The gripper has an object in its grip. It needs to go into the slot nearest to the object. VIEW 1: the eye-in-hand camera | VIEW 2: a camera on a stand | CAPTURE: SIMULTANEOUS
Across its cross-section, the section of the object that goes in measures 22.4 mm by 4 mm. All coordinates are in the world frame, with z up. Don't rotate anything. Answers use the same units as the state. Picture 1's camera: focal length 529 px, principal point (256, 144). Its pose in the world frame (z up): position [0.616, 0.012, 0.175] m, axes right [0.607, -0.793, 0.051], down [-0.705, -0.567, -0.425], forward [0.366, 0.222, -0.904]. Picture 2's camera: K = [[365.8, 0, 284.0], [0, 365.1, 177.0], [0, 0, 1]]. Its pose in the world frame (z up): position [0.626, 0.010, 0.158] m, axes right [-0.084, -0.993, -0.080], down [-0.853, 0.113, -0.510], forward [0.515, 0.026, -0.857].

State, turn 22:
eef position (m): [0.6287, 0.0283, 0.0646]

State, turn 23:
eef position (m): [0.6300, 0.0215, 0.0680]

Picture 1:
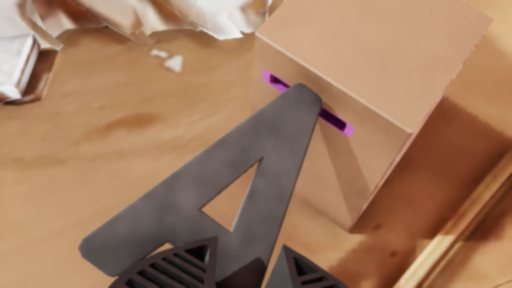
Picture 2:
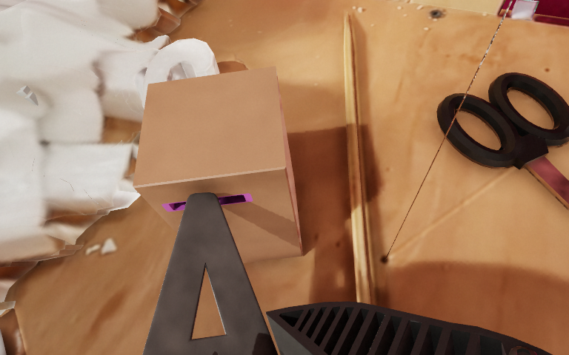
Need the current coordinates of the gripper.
[0.6300, 0.0215, 0.0680]
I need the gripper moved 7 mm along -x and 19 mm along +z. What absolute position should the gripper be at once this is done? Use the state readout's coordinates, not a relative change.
[0.6230, 0.0215, 0.0870]
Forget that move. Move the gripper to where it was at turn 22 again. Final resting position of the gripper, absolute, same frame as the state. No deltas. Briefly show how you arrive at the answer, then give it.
Now at [0.6300, 0.0215, 0.0680]
Move by [-0.0013, 0.0068, -0.0034]
x: 0.6300 - 0.0013 = 0.6287
y: 0.0215 + 0.0068 = 0.0283
z: 0.0680 - 0.0034 = 0.0646
Final answer: [0.6287, 0.0283, 0.0646]
